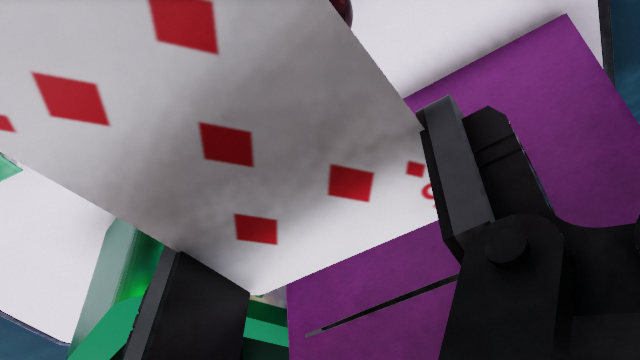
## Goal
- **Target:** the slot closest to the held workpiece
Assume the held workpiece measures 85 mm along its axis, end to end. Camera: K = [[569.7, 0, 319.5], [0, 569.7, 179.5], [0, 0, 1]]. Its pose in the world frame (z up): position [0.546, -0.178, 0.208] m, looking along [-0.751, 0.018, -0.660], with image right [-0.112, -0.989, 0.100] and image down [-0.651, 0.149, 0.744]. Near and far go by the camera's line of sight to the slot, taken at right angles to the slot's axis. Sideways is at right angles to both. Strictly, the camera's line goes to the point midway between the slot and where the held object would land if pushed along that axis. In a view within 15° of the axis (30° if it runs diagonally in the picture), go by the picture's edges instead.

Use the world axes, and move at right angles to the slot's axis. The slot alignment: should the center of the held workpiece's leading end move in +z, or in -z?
-z

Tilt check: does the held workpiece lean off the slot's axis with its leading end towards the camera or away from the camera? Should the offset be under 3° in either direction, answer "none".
none

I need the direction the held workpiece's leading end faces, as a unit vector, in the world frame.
[-0.89, -0.45, -0.02]

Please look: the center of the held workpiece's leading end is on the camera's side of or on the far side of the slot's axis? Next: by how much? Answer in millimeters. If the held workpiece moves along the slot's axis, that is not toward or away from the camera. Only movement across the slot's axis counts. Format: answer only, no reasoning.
10.8 mm to the camera's side

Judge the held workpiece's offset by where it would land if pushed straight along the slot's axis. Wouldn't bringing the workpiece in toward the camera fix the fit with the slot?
No

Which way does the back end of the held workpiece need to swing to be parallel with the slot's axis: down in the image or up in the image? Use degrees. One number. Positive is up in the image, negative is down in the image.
0
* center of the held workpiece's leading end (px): (357, 253)
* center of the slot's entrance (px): (406, 296)
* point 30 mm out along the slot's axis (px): (351, 249)
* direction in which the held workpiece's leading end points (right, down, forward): [0.55, 0.50, 0.67]
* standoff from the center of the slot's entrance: 39.9 mm
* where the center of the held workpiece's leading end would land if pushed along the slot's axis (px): (433, 318)
